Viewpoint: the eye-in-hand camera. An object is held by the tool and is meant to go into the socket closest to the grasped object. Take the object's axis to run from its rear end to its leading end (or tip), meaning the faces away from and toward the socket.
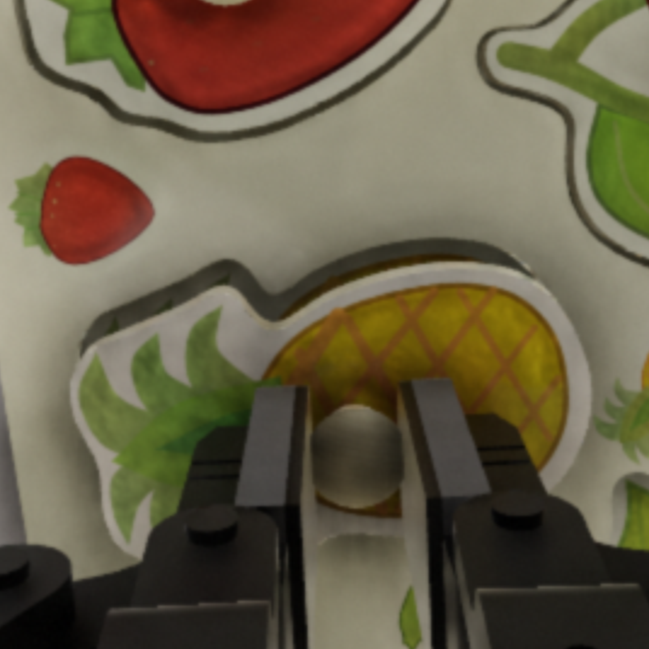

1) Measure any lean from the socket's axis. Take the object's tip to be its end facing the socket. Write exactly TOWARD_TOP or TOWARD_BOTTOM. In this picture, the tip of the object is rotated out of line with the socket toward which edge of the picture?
TOWARD_TOP
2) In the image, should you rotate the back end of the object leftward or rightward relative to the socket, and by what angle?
Rightward, 3°
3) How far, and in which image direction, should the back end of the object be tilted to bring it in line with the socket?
3° to the right
